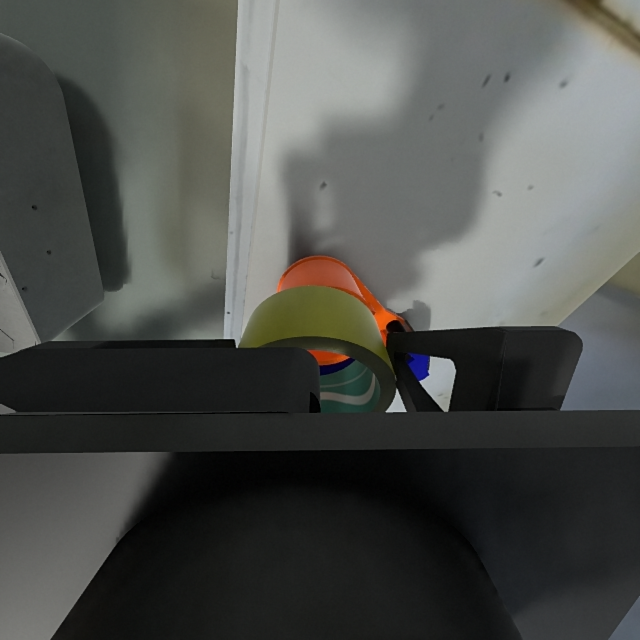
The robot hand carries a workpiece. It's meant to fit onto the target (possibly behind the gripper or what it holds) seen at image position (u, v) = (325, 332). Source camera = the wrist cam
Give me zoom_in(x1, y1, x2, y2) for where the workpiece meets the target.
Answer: zoom_in(210, 210, 440, 440)
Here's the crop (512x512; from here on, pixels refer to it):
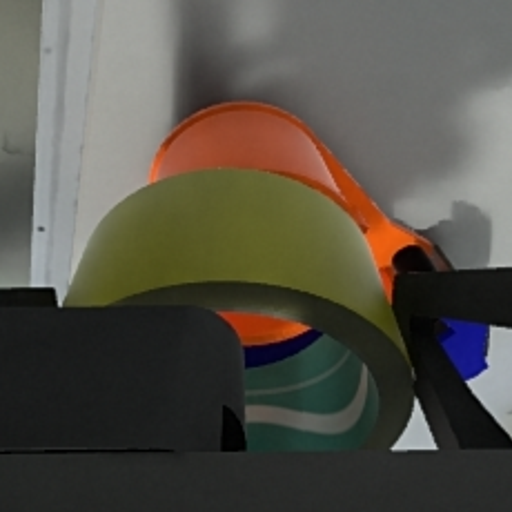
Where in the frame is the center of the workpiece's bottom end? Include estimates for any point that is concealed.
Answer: (228, 295)
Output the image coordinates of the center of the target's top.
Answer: (256, 272)
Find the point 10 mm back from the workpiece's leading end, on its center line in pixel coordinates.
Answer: (228, 317)
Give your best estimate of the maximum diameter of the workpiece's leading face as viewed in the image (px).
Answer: 293
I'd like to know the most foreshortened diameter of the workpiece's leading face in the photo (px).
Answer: 218
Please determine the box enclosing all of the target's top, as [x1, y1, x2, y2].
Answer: [146, 174, 363, 347]
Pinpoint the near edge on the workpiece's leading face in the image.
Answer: (204, 167)
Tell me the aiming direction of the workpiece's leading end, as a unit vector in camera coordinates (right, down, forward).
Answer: [-0.01, -0.61, 0.79]
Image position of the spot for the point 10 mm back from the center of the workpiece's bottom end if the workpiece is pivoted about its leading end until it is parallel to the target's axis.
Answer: (231, 316)
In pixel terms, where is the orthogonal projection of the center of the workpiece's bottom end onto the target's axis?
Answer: (259, 286)
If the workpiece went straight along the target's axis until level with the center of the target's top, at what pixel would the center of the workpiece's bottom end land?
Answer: (227, 280)
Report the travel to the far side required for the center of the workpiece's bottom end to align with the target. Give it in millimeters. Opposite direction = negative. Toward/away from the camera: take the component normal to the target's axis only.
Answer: -1.7
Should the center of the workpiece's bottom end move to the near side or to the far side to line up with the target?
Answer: near side
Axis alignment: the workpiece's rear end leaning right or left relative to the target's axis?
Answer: left
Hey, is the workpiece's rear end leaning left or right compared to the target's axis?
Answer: left
